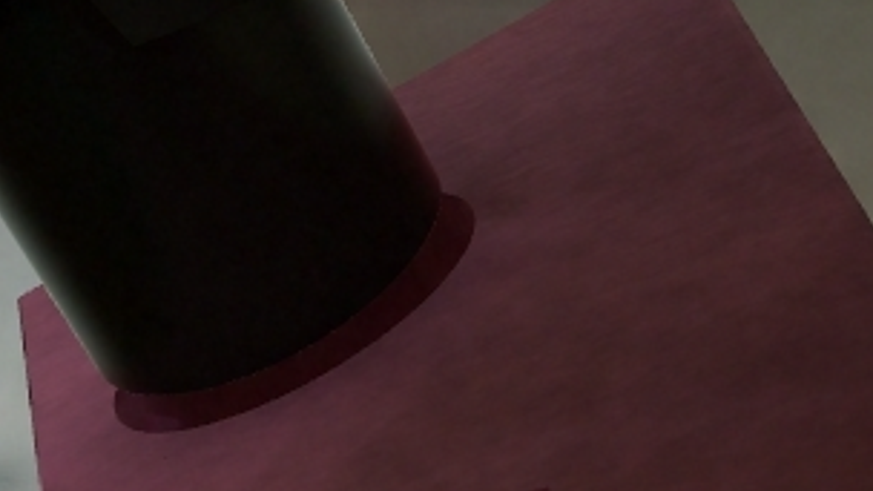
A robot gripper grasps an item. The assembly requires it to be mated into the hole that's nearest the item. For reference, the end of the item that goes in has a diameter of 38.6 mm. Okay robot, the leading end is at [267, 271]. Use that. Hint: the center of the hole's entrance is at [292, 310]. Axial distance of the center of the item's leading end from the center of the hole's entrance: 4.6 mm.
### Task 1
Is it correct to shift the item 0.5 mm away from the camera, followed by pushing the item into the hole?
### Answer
Not yet. That move goes the wrong way. Swing the item's tail end 7 degrees away from the camera, pivoting on its leading end. Move the item 0.5 mm toward the camera. Then guide it straight in.
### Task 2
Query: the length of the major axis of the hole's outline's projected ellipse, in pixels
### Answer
411 px
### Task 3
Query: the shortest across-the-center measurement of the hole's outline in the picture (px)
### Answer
136 px
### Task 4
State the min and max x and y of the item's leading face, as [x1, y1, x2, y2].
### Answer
[94, 150, 442, 397]
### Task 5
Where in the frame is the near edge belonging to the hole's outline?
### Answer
[328, 371]
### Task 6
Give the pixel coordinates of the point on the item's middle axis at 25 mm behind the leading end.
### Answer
[145, 65]
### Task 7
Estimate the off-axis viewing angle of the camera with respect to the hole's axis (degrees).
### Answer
71 degrees
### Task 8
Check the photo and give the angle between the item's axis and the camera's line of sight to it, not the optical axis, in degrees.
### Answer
65 degrees
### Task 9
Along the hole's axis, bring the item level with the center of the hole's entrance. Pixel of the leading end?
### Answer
[289, 310]
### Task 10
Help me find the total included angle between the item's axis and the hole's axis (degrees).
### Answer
7 degrees
